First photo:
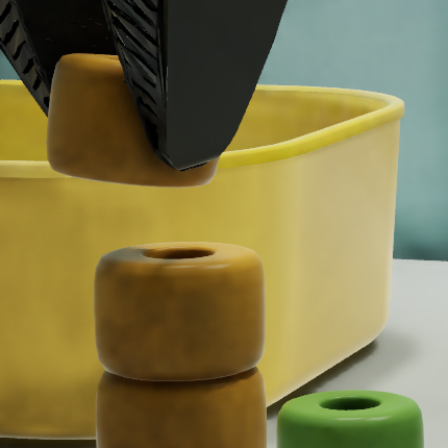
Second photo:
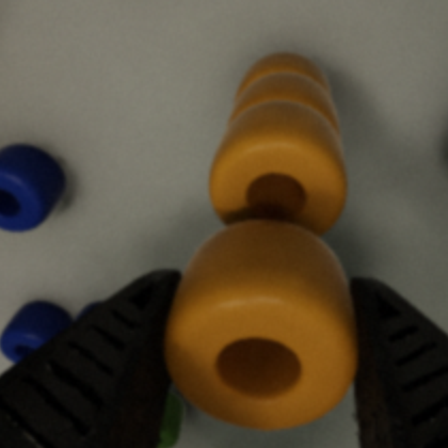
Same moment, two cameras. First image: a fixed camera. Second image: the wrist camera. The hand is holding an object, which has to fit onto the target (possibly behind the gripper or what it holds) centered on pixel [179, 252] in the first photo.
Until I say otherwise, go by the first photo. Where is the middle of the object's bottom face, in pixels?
(130,178)
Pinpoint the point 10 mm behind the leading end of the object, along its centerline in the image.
(136,117)
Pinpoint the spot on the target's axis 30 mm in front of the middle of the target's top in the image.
(175,71)
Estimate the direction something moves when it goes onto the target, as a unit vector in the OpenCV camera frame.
[0.01, 0.99, 0.12]
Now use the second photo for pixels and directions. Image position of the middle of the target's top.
(276,200)
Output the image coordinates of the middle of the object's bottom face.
(265,279)
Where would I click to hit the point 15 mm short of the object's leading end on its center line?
(260,347)
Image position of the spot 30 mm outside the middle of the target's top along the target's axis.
(263,331)
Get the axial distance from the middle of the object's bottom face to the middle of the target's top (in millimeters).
12.9 mm
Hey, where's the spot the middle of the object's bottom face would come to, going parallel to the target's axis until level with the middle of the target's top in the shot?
(270,232)
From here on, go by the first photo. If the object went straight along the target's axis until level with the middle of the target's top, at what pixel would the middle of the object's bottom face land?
(132,256)
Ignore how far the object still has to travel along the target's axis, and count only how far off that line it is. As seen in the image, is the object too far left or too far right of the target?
Too far left
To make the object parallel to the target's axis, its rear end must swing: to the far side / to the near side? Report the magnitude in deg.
Near side, 2°
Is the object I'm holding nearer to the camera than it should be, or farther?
It's nearer than it should be.
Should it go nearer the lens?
No
